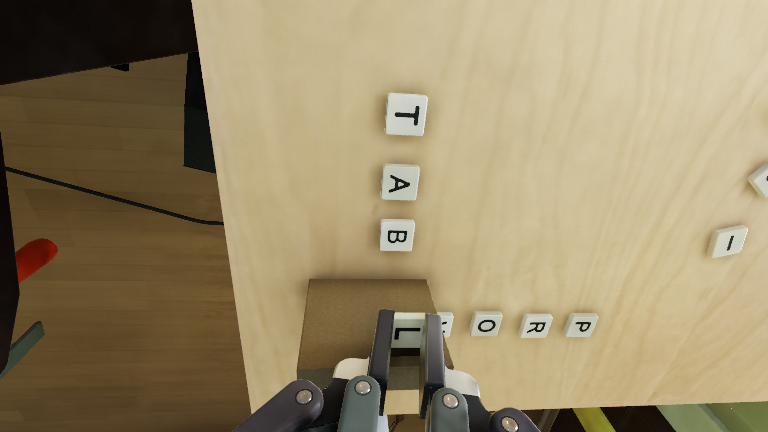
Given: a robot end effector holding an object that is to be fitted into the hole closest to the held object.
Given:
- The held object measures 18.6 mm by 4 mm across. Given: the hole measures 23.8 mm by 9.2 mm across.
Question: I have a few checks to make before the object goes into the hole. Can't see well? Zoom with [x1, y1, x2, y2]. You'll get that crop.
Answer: [340, 300, 440, 400]
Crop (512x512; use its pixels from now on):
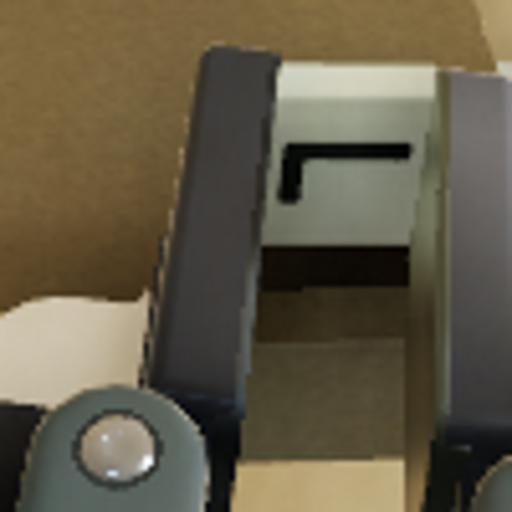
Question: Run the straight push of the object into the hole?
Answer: Yes. It's lined up and straight, so push it straight in.
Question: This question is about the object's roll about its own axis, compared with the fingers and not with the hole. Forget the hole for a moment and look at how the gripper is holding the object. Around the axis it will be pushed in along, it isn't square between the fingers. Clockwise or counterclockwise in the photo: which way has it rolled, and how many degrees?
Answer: counterclockwise, 9 degrees
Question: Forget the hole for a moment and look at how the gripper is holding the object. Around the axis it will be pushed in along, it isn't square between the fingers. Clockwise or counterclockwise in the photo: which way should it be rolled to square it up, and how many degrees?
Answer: clockwise, 9 degrees
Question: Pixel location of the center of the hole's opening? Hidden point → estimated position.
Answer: [308, 248]
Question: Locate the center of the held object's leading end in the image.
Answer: [330, 230]
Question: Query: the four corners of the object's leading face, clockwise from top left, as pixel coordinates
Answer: [227, 213], [428, 213], [435, 248], [230, 247]
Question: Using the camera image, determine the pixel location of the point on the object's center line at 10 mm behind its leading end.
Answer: [342, 151]
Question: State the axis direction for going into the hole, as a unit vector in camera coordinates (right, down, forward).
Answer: [-0.08, 0.88, 0.46]
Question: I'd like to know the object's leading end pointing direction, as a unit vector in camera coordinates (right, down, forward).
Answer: [-0.07, 0.87, 0.48]
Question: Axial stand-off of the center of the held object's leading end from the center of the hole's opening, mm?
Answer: 2.7 mm
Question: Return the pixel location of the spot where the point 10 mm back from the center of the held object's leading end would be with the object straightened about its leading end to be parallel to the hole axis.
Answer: [342, 149]
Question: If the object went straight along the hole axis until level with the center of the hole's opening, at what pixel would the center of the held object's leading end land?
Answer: [327, 251]
